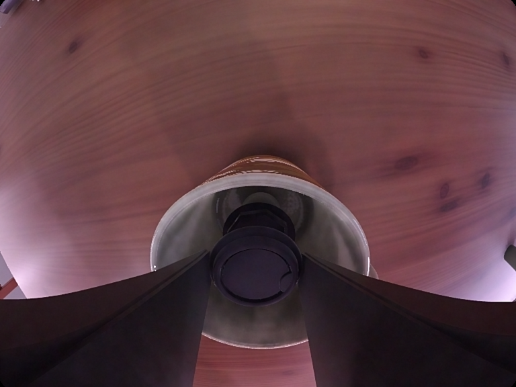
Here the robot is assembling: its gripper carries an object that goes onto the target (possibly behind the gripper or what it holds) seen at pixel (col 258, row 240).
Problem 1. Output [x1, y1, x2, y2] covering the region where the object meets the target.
[180, 170, 330, 320]
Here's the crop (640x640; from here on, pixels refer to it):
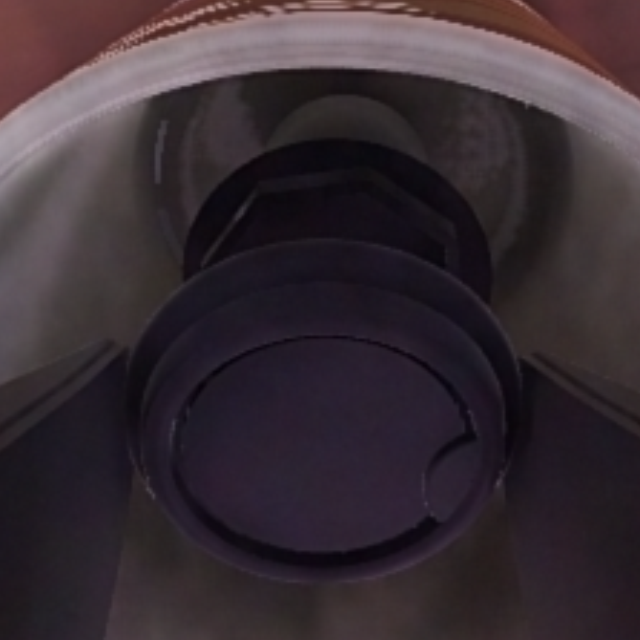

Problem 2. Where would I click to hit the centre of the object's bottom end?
[322, 414]

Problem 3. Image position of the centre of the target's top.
[333, 303]

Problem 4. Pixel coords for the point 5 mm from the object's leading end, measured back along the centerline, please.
[323, 448]

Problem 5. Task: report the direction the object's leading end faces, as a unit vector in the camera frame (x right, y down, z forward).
[-0.03, -0.31, 0.95]

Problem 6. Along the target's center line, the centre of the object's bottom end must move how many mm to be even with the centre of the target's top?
20.8 mm

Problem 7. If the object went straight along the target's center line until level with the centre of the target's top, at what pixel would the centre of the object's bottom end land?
[332, 299]

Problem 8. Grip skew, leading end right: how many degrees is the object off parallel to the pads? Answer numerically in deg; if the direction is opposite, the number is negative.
0

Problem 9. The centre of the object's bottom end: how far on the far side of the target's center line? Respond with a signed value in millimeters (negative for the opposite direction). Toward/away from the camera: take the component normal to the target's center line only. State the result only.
-0.4

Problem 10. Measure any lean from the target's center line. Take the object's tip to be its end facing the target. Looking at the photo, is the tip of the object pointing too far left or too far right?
It's pointing too far left.

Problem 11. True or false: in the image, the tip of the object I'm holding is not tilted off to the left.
False

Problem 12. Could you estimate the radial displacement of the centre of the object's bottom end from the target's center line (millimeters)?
0.5 mm

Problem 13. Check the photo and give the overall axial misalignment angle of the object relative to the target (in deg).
4°
